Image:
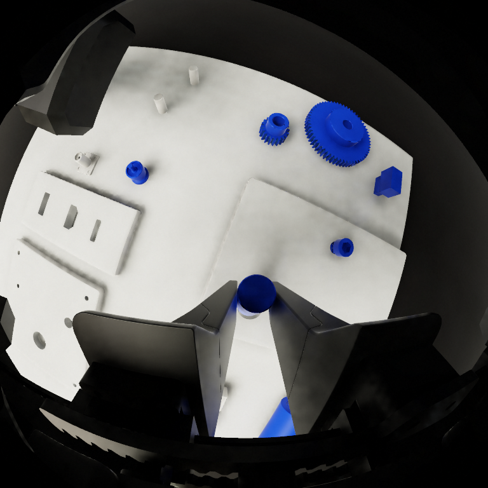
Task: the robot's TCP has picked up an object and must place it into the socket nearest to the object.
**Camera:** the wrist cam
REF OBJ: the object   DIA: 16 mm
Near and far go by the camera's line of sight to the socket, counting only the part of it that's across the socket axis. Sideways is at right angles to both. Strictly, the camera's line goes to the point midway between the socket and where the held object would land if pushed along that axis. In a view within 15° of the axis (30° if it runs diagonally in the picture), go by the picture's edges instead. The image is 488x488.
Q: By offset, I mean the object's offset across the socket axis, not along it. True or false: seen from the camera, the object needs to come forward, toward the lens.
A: False
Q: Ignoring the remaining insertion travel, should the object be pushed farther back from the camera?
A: Yes.
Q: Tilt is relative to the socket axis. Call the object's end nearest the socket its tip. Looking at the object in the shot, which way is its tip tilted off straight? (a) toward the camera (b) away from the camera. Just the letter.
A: b
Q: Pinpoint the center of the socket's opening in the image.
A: (250, 307)
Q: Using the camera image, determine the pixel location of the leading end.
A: (249, 303)
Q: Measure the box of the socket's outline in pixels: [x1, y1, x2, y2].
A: [237, 294, 263, 319]
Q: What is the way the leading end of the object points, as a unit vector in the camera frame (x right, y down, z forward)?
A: [-0.04, 0.34, 0.94]
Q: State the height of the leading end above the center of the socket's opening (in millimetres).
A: 6.9
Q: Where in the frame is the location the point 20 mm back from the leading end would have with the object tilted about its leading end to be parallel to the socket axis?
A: (254, 311)
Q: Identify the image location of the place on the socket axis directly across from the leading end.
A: (252, 309)
